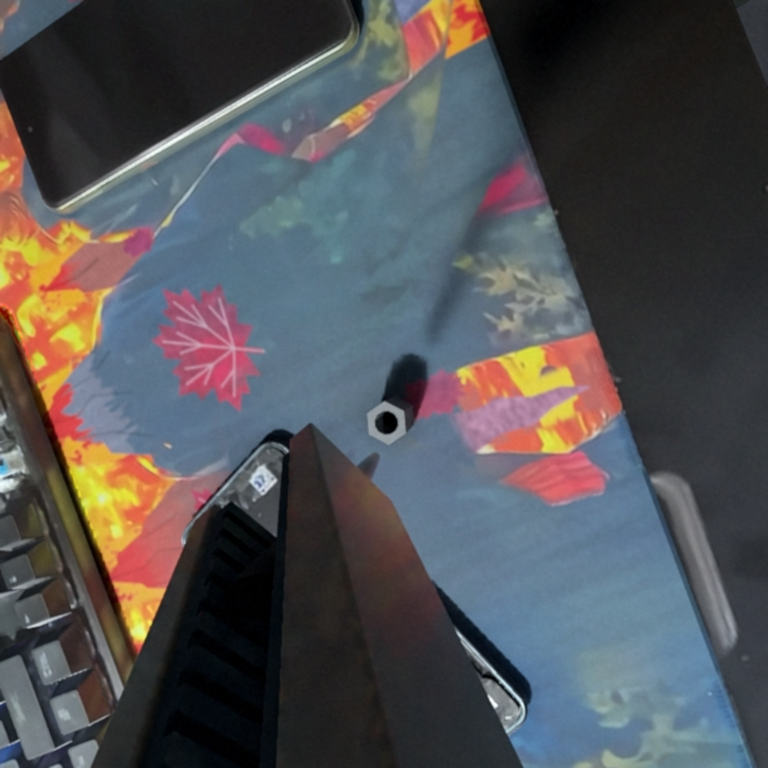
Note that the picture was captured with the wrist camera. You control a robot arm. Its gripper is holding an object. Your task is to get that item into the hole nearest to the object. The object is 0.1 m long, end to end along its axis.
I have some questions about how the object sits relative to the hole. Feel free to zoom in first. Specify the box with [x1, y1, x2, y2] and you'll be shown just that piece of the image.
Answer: [310, 400, 420, 510]
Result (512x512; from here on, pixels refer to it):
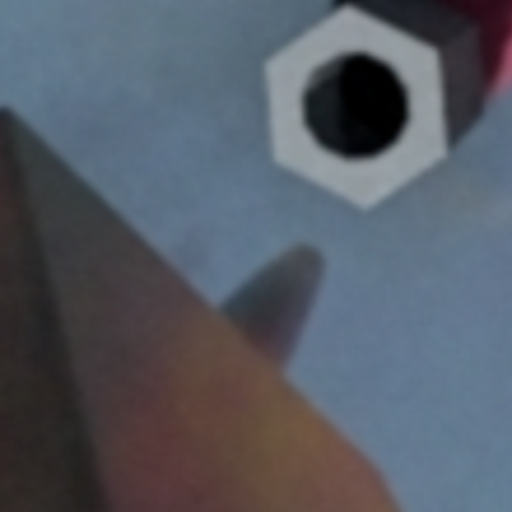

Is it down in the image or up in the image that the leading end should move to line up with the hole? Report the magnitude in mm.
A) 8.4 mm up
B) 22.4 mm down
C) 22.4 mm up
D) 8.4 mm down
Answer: A

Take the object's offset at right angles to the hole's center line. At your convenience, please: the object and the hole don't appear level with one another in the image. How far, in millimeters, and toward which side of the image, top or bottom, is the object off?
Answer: Toward the bottom, 8.4 mm

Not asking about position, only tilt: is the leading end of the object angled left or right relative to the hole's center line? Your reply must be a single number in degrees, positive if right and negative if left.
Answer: -7

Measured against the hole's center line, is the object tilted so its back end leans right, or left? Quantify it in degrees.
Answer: Right, 7°

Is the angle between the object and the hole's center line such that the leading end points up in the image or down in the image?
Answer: Down

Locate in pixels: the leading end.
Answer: [301, 267]

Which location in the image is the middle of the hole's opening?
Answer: [355, 106]

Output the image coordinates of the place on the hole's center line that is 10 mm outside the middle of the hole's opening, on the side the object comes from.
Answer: [329, 124]

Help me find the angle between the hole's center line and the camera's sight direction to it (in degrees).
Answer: 14°

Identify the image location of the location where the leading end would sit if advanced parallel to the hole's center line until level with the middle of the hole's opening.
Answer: [366, 206]

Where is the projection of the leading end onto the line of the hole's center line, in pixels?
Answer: [289, 152]
